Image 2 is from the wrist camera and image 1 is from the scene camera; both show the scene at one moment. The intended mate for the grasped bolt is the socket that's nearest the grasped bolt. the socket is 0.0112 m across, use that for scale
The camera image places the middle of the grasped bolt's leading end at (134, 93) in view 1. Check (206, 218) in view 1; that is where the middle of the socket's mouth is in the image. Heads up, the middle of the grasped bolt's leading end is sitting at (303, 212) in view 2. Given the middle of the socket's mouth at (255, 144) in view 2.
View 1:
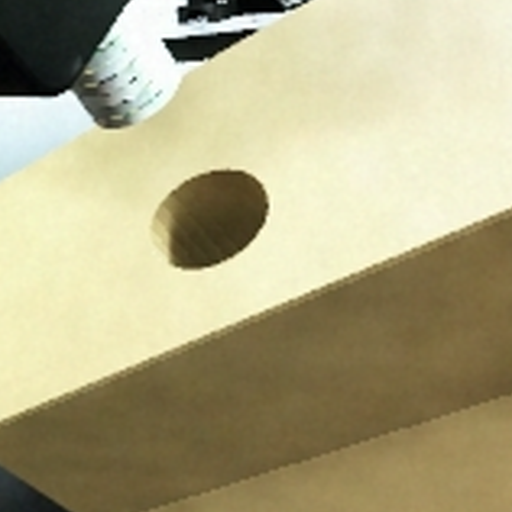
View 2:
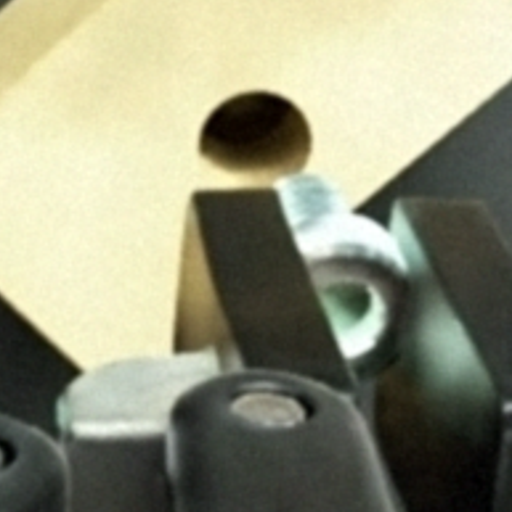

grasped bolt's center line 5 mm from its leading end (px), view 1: (103, 49)
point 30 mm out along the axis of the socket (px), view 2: (298, 278)
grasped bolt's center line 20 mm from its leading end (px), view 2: (336, 298)
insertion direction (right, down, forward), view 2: [-0.02, -0.38, 0.92]
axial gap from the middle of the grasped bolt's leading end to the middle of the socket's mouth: 0.0180 m
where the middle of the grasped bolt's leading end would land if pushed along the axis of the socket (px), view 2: (277, 137)
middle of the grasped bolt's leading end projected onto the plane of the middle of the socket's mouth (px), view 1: (230, 215)
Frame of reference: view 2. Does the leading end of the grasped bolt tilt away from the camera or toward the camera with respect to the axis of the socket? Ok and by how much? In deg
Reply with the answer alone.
away, 4.0°
